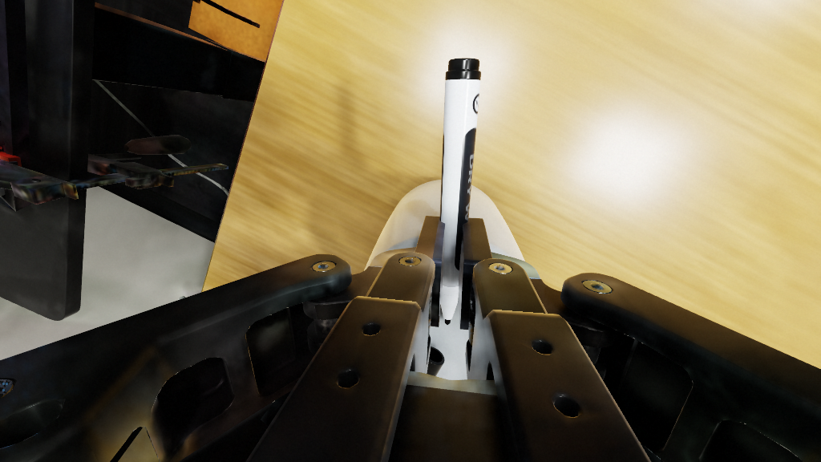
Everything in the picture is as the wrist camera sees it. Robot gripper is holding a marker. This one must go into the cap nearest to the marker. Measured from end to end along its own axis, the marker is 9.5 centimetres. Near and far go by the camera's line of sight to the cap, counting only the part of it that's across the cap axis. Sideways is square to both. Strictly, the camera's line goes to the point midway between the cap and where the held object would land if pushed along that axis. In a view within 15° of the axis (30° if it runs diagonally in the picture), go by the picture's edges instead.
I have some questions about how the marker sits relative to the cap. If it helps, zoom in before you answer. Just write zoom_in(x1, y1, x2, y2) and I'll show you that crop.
zoom_in(410, 260, 530, 380)
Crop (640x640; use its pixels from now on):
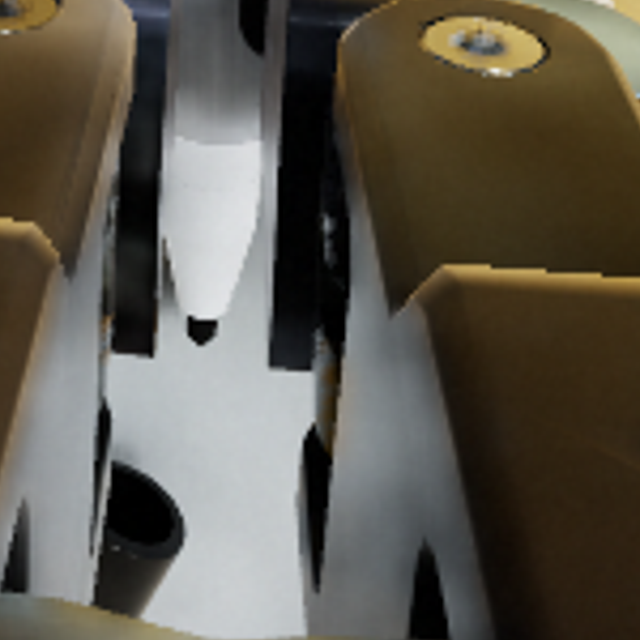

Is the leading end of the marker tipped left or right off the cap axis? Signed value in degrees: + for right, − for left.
20

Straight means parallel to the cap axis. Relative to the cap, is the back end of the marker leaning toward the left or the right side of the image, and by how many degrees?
Toward the left side, 20 degrees

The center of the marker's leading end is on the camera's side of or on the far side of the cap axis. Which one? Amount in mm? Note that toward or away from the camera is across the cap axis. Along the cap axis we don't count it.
3.4 mm to the far side

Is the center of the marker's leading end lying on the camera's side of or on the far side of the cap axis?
far side

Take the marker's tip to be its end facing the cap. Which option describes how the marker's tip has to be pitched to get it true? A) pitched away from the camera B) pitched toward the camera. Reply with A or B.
B

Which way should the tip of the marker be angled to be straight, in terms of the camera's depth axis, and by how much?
Toward the camera, 11°

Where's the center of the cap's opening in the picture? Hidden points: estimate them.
(129, 506)

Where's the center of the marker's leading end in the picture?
(200, 347)

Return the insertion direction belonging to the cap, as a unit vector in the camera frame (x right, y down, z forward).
[-0.39, 0.86, 0.32]

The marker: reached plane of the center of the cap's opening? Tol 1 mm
no

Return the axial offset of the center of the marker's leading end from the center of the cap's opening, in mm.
13.1

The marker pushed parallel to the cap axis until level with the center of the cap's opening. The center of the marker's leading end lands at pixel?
(129, 474)

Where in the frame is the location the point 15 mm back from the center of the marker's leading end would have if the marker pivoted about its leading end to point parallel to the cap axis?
(287, 192)
